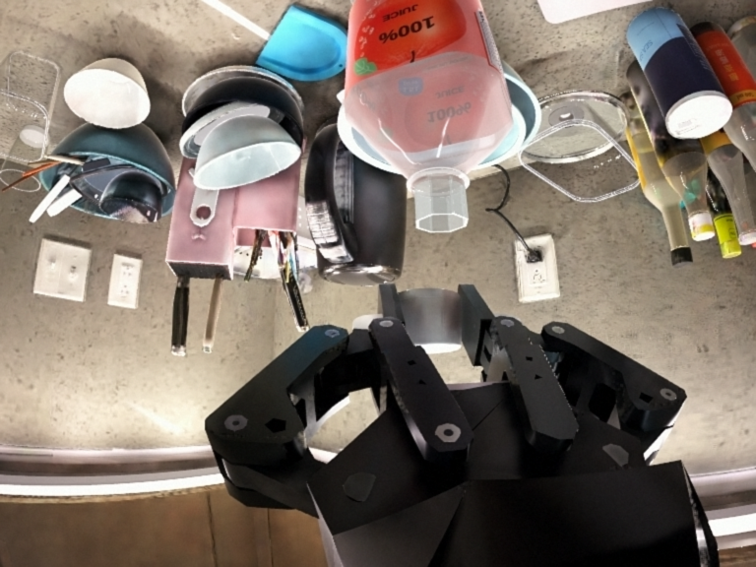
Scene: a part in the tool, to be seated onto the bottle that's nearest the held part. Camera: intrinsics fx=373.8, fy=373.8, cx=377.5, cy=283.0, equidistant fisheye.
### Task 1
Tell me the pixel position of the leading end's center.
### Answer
(424, 298)
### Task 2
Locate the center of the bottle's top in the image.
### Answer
(441, 223)
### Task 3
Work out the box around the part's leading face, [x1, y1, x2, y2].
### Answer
[389, 287, 459, 306]
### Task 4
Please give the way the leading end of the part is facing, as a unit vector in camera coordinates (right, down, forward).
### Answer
[0.00, -0.95, 0.31]
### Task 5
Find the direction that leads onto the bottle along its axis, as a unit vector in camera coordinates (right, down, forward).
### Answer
[-0.01, -0.98, 0.22]
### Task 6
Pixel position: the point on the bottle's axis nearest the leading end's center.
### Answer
(445, 298)
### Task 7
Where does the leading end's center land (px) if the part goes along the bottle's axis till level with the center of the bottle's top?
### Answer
(421, 222)
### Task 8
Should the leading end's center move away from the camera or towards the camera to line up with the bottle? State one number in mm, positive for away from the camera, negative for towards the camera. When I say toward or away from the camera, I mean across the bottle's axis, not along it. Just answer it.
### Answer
3.1
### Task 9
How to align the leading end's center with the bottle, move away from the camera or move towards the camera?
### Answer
Away
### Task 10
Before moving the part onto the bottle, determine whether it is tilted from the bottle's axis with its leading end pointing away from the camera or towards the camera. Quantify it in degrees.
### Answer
Away, 5°
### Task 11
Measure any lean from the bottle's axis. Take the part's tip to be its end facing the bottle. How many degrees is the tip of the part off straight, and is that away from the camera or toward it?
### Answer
5°, away from the camera
